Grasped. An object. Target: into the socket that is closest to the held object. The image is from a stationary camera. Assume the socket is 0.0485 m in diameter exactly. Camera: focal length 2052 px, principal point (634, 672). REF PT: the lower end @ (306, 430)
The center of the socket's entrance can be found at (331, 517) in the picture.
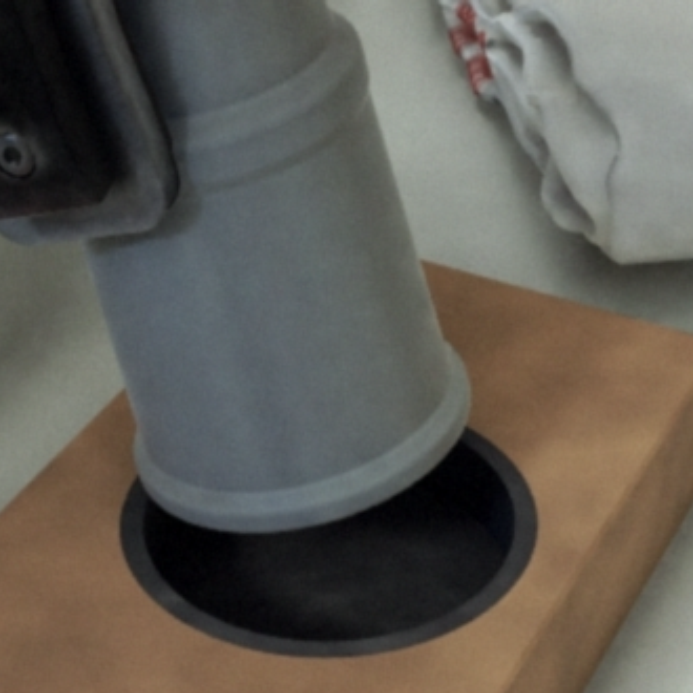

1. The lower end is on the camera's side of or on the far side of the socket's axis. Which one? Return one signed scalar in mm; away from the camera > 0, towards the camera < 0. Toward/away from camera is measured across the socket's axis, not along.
10.8
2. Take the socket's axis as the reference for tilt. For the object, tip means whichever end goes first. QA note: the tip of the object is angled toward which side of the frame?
Right
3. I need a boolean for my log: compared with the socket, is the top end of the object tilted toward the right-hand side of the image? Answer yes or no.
no
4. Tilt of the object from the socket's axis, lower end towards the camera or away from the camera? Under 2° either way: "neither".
Towards
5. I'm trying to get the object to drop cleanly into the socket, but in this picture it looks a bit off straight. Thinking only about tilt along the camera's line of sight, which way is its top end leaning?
Away from the camera
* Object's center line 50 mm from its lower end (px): (199, 82)
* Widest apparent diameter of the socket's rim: 371 px
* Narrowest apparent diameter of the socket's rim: 233 px
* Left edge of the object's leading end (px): (140, 464)
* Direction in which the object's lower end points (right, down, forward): [0.15, 0.74, 0.66]
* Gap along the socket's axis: 6.1 mm
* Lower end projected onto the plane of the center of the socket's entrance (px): (308, 467)
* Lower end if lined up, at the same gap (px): (330, 480)
